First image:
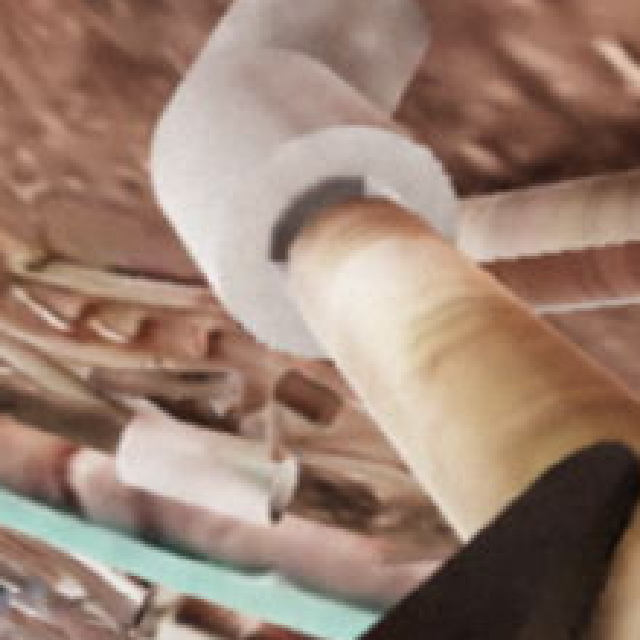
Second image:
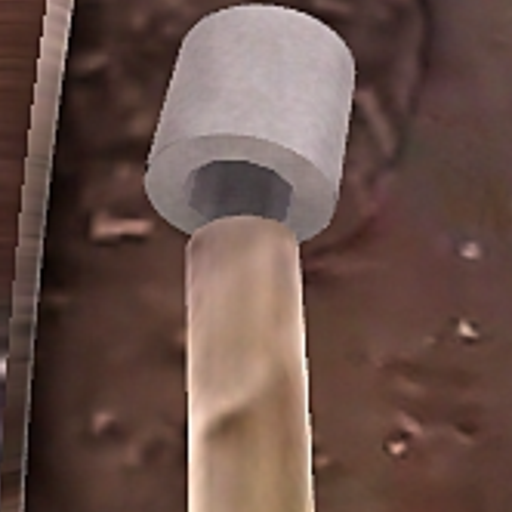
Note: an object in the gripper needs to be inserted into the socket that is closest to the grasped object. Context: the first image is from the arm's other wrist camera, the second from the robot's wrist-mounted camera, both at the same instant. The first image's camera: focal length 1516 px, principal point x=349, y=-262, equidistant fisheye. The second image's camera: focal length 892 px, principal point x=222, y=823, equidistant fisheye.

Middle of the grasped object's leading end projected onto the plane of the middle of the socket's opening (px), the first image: x=330, y=233
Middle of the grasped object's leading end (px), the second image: x=243, y=246

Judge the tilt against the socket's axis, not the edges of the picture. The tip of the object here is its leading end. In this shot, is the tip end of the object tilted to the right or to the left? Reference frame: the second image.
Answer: It's tilted to the left.

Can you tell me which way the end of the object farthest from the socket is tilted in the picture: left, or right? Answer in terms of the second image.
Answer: Right
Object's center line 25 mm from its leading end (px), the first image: x=419, y=331
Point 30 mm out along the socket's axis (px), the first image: x=432, y=345
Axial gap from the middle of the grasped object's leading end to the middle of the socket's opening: 11 mm
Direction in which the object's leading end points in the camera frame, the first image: [-0.23, 0.07, 0.97]
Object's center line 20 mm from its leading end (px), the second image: x=246, y=346
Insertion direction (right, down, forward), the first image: [-0.34, -0.07, 0.94]
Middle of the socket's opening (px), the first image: x=340, y=245
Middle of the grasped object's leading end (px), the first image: x=361, y=267
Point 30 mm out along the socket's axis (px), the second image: x=211, y=334
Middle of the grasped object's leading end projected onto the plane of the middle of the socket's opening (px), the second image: x=252, y=198
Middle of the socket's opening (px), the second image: x=239, y=195
